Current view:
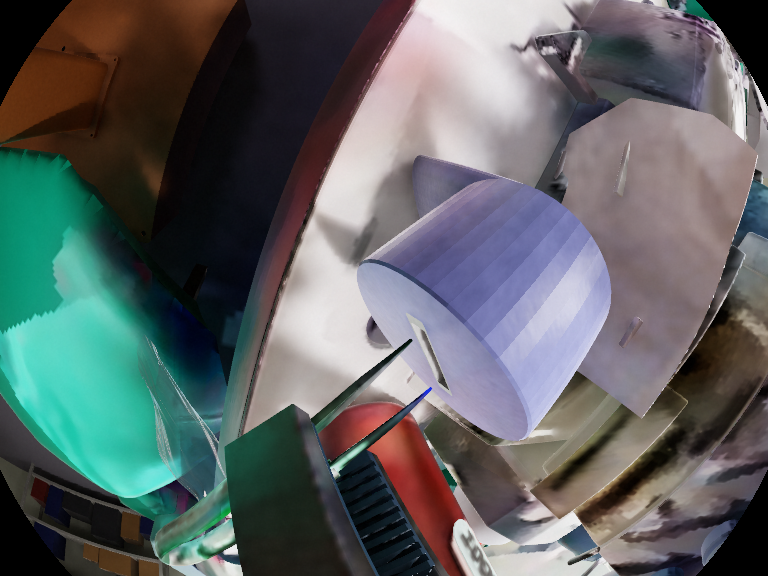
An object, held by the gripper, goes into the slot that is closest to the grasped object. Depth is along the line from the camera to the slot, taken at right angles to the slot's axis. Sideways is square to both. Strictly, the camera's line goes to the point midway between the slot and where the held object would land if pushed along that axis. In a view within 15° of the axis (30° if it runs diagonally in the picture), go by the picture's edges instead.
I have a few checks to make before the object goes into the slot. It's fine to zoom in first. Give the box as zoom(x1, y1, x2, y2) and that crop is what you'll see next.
zoom(210, 216, 570, 576)
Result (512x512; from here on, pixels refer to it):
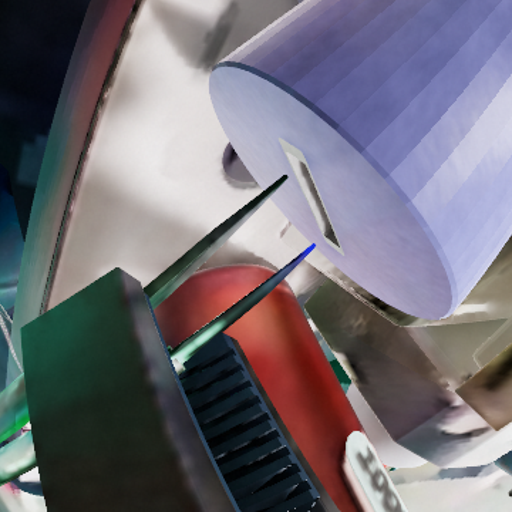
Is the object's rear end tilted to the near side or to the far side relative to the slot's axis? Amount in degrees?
1.3 degrees to the far side
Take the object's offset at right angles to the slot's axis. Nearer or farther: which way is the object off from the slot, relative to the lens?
Farther
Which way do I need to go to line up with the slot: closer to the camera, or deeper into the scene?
Closer to the camera.
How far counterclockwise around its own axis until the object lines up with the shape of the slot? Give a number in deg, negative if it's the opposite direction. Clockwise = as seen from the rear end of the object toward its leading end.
+1.7
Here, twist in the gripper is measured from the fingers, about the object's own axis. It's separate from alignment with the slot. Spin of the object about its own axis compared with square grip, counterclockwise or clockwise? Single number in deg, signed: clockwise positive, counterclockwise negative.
+1.2
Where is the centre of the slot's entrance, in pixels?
x=316, y=205
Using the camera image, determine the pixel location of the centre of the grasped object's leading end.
x=305, y=211
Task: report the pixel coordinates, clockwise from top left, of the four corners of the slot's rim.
x=284, y=150, x=305, y=163, x=340, y=248, x=324, y=235
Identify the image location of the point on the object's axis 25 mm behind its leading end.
x=209, y=296
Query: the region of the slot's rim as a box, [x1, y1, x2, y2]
[284, 150, 340, 248]
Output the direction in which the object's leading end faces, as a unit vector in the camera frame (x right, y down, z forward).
[0.75, -0.61, 0.27]
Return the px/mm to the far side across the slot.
1.3
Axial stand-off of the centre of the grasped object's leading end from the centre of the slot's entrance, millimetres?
1.3 mm
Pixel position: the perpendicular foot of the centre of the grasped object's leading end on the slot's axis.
x=311, y=210
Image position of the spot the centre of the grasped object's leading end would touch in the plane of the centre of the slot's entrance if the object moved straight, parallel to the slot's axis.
x=309, y=207
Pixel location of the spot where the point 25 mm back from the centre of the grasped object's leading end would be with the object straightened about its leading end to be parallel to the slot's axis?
x=208, y=295
